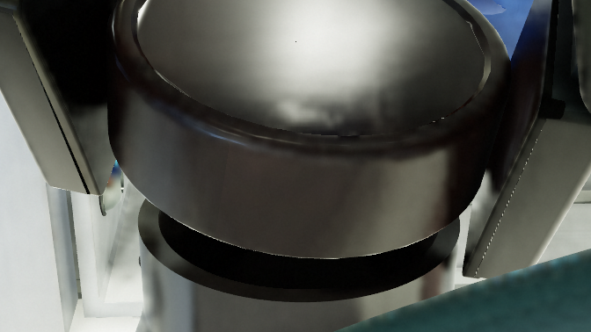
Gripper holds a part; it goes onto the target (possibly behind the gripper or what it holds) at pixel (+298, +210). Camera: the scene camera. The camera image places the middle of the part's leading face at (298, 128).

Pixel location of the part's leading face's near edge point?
(292, 259)

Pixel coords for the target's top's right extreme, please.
(460, 211)

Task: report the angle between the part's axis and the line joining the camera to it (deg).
54.1

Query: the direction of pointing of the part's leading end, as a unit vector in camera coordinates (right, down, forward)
[-0.11, 0.78, 0.62]

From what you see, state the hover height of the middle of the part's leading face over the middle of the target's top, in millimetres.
11

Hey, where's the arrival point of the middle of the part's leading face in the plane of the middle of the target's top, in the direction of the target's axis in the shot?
(298, 210)

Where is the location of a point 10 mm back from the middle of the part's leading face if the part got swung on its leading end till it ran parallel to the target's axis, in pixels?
(299, 49)

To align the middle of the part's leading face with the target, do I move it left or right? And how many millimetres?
0 mm

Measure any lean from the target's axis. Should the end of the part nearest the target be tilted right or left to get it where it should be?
right

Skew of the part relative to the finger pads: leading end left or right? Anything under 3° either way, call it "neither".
neither

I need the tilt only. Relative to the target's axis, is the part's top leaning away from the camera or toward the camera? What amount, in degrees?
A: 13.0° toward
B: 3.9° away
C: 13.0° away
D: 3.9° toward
A

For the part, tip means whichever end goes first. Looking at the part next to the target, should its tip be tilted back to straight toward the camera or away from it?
Its tip should be tilted back toward the camera.
